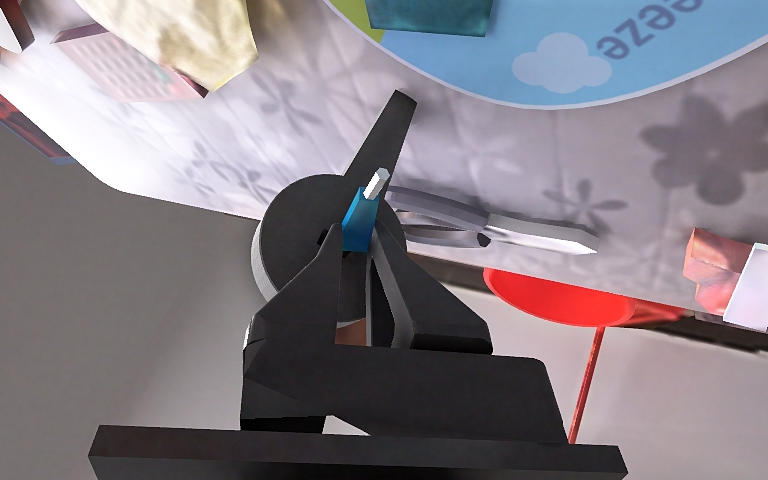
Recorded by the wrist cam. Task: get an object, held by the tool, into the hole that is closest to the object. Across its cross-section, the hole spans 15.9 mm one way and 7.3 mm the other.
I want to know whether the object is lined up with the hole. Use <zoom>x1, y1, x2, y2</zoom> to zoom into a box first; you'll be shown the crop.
<zoom>270, 170, 430, 330</zoom>
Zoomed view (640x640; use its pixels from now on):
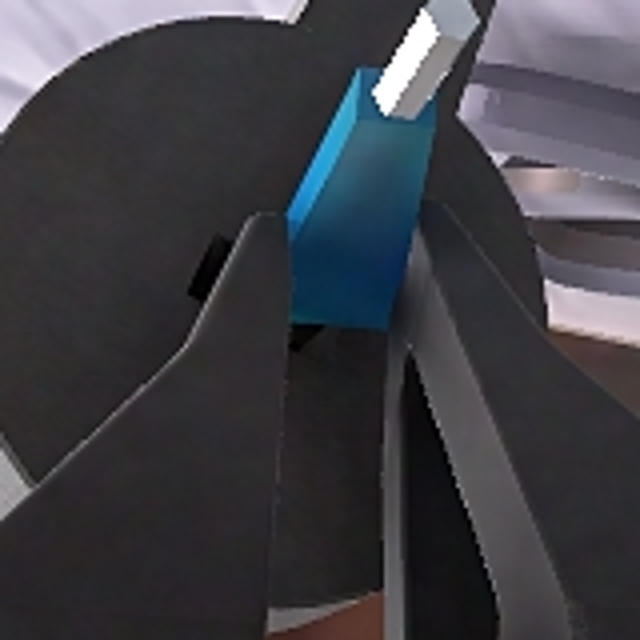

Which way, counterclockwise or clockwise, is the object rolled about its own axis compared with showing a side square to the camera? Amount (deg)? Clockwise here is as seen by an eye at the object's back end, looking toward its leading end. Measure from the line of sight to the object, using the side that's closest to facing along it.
counterclockwise, 14°

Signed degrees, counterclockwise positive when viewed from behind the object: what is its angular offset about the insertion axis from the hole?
+17

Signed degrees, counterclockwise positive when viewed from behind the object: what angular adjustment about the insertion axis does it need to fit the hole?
-17

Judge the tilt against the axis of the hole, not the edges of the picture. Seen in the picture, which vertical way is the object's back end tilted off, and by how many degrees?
Up, 8°

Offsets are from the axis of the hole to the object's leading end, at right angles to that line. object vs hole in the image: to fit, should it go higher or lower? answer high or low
high

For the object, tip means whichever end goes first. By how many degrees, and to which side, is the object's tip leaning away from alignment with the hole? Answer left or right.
9 degrees, right

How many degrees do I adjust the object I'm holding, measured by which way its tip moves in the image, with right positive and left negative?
-9°
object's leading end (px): [325, 304]
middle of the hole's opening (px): [270, 299]
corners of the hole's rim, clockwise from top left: [215, 232], [352, 306], [325, 367], [185, 293]
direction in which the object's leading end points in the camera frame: [-0.21, 0.43, 0.88]
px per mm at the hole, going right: 9.6
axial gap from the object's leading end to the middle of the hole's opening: 9.9 mm
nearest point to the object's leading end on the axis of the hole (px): [300, 271]
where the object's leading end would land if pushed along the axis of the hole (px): [293, 331]
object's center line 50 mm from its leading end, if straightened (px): [535, 123]
